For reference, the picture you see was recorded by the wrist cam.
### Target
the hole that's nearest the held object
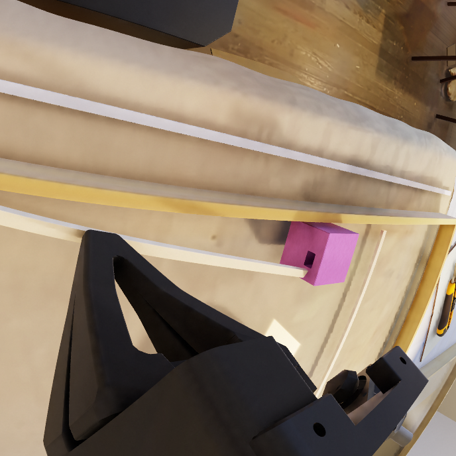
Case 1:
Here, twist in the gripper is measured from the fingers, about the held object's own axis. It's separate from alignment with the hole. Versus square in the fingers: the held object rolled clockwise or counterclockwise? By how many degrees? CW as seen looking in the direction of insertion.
Can't tell exactly from this view: somewhere between 4 degrees clockwise and 28 degrees counterclockwise. A closer look or another angle would help.
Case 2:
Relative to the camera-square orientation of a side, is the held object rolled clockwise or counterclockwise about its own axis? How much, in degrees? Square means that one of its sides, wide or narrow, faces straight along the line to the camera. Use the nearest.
Unclear from this view: probably between 41 degrees clockwise and 9 degrees clockwise. A closer look or another angle would help.
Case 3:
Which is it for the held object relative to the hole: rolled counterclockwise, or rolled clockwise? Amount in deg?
Can't tell exactly from this view: somewhere between 33 degrees clockwise and 1 degree clockwise. A closer look or another angle would help.
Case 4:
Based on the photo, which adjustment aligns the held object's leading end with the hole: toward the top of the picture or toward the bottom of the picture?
up
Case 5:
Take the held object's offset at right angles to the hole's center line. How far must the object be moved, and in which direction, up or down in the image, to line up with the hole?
8.9 mm up
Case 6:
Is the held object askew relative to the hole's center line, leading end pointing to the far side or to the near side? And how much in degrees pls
far side, 12 degrees
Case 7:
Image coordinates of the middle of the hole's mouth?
[309, 259]
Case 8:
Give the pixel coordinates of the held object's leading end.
[304, 273]
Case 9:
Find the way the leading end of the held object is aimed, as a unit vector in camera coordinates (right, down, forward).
[0.68, 0.32, 0.66]
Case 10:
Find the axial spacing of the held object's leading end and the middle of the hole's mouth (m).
0.0034 m
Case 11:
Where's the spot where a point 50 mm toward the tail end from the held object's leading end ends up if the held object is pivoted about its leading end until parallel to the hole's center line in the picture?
[245, 276]
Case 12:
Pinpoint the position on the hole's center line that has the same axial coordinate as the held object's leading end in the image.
[306, 259]
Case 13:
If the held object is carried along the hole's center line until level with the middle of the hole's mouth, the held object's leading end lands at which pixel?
[307, 272]
